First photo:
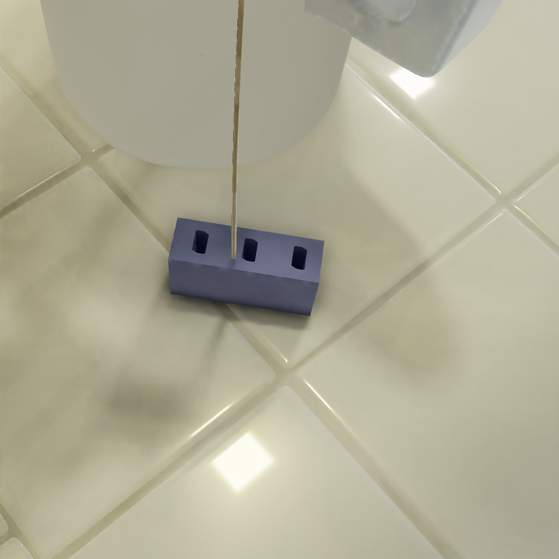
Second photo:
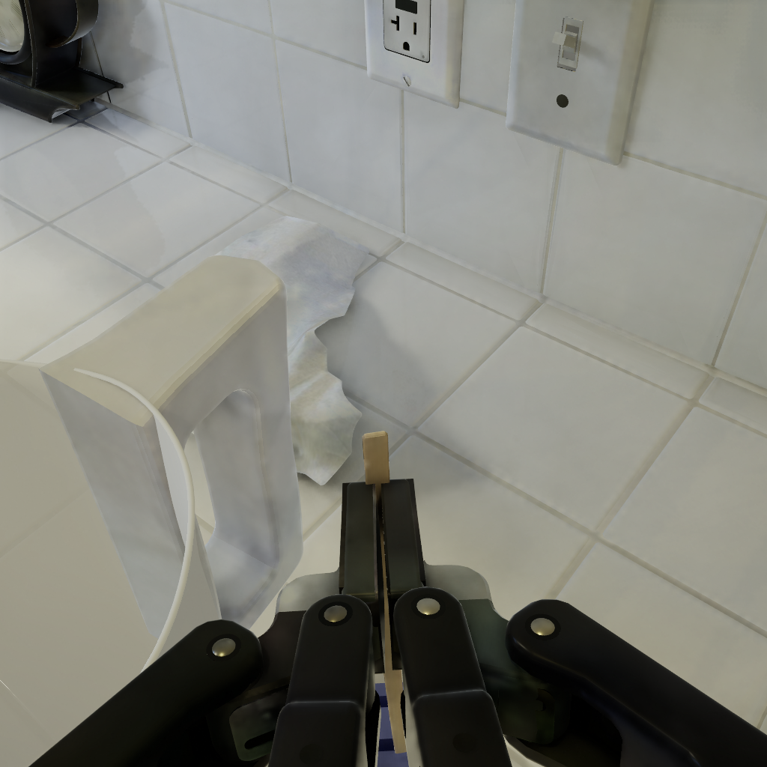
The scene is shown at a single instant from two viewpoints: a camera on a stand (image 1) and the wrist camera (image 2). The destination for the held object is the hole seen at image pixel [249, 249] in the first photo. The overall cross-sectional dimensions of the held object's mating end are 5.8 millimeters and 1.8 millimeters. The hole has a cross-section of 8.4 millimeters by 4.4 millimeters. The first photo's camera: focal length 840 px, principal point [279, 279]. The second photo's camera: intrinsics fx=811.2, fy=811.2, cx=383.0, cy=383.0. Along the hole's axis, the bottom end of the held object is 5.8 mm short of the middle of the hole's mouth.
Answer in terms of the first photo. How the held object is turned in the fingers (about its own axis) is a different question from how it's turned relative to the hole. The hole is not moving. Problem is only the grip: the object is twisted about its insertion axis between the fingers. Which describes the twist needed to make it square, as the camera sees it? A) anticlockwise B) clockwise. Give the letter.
B

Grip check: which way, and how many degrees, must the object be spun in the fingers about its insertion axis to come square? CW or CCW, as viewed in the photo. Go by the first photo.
CW 6.3°

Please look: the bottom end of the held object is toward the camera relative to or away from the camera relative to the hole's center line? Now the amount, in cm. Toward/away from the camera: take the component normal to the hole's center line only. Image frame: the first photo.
toward, 0.48 cm

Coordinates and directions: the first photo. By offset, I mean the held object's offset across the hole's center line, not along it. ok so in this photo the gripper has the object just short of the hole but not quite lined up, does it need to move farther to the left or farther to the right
farther to the right

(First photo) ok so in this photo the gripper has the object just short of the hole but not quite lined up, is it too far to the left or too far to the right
too far to the left

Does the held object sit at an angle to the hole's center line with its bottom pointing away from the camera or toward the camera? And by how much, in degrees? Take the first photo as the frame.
toward, 1.1°

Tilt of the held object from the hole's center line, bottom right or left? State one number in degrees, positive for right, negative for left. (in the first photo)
0.6

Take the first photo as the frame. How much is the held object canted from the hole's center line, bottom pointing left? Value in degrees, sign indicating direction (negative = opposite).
-0.6
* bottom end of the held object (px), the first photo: [233, 252]
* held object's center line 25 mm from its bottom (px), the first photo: [236, 209]
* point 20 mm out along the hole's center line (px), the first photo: [253, 218]
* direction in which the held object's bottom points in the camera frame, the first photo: [-0.08, 0.47, 0.88]
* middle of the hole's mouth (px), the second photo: [387, 744]
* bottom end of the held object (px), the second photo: [402, 751]
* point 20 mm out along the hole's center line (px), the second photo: [386, 723]
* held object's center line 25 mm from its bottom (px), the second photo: [399, 724]
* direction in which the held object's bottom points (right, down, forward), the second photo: [0.05, 0.69, 0.72]
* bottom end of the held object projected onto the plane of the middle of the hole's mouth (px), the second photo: [402, 757]
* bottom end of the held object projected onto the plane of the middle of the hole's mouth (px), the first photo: [233, 261]

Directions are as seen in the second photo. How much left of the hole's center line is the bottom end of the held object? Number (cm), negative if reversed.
-0.51
